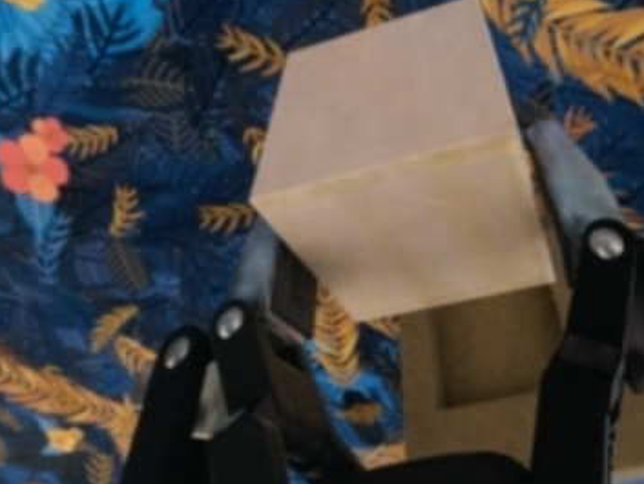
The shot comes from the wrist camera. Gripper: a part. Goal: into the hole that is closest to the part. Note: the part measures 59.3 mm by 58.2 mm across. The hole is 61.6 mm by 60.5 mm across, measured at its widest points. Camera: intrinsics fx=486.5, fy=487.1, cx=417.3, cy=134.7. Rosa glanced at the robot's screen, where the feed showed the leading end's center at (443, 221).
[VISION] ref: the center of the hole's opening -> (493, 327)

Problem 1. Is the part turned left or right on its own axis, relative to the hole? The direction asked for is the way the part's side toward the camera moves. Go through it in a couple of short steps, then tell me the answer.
Across its leading end, its midline runs from (359, 241) to (532, 200)
Matched to the hole, that would run from (359, 243) to (531, 198)
So it's rolled about 2° left
=> left
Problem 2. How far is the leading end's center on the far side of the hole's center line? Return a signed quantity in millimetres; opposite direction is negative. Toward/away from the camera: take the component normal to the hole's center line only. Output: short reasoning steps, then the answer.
Leading end at (443, 221), hole at (493, 327)
Gap along the axis ≈ 94.3 mm
Pushed straight in, it lands at (498, 339)
Its miss has a component of 12.7 px toward the camera
Scale that way ≈ 2.14 px/mm
Offset = 12.7 / 2.14 = 5.9 mm
=> -5.9
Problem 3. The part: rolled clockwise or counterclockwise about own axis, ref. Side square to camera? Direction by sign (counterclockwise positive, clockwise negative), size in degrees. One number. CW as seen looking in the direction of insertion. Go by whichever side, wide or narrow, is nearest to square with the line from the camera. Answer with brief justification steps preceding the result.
Across its leading end, its midline runs from (359, 241) to (532, 200)
Square to the camera, that would run from (361, 261) to (523, 183)
So it's rolled about 15° clockwise
=> -15
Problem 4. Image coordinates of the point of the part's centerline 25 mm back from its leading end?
(420, 173)
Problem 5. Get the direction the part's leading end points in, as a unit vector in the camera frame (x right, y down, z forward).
[0.31, 0.69, 0.65]
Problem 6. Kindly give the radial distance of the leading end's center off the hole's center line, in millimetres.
6.0
